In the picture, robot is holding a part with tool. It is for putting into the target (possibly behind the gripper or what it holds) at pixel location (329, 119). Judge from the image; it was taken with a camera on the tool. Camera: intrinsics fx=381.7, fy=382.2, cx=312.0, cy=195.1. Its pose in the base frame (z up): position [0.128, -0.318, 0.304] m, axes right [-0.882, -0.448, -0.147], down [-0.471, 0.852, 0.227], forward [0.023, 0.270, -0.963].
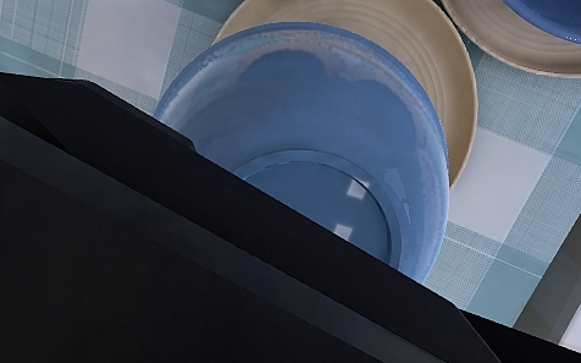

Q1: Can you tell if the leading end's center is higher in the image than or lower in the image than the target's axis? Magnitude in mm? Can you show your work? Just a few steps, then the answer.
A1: Leading end at [298, 186], target at [329, 119]
Gap along the axis ≈ 67.0 mm
Pushed straight in, it lands at [314, 167]
Its miss has a component of 48.4 px toward the bottom of the picture
Scale that way ≈ 1.4 px/mm
Offset = 48.4 / 1.4 = 34.6 mm
Answer: lower, 34.6 mm

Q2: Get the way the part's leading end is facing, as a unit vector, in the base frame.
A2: [0.19, 0.03, -0.98]

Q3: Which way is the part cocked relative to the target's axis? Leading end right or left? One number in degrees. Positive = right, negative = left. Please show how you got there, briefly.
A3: Leading end at [298, 186]
30 mm back along its center line: [298, 202]
If it were straight, that would be at [286, 198]
The difference has a component of 11.3 px right
At about 2.01 px/mm, that's 11.3 / 2.01 = 5.6 mm
Its tail end leans asin(5.6 / 30) = 11° that way, so its leading end points left
Answer: -11

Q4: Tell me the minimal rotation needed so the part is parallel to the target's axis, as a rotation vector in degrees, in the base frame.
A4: [-2, 11, 0]

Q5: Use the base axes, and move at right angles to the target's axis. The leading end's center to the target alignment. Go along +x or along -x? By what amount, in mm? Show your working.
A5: Move right ≈ 10.8 mm, along [-0.89, -0.45, 0.00]
Move toward the bottom of the picture ≈ -34.7 mm, along [-0.45, 0.89, 0.00]
x: 10.8 × -0.89 + -34.7 × -0.45 = 6.0 mm
Answer: +x, 6.0 mm

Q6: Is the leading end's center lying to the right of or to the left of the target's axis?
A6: left
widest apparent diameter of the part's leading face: 304 px
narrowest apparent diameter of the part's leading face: 294 px
